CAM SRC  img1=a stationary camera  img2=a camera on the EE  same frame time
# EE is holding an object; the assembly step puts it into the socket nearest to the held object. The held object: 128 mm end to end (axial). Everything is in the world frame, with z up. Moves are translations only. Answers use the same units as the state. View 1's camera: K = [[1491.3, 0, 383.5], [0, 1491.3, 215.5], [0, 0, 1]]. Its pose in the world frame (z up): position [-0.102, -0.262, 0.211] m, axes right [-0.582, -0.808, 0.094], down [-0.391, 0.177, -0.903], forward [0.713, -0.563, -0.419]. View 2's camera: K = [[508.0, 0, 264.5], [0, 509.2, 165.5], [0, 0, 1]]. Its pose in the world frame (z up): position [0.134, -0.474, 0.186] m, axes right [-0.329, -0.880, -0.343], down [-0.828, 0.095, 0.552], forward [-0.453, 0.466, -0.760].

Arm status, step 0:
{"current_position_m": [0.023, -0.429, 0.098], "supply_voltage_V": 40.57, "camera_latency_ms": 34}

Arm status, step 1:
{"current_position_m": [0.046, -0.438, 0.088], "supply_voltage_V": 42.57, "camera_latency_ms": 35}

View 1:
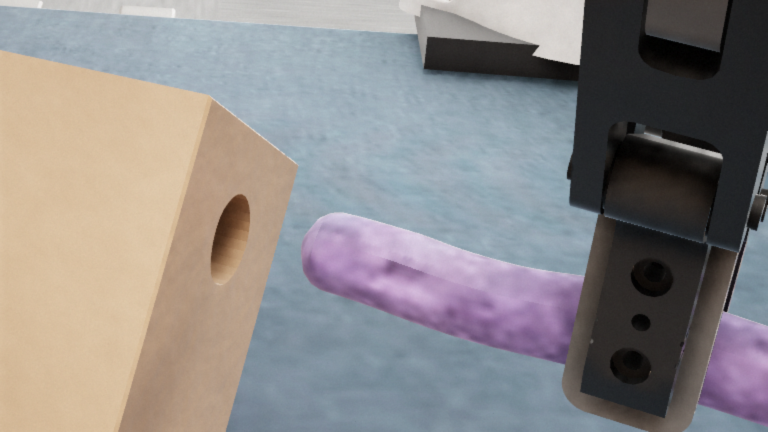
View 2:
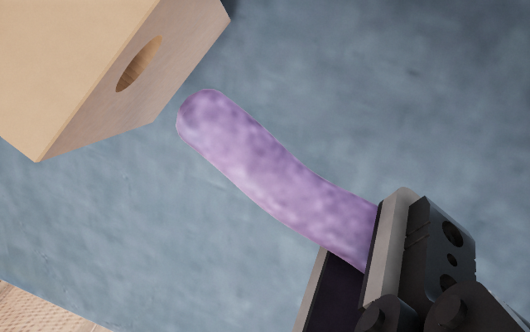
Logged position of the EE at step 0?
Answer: [0.023, -0.429, 0.098]

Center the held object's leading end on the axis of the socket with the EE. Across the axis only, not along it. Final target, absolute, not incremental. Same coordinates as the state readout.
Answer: [0.045, -0.437, 0.086]
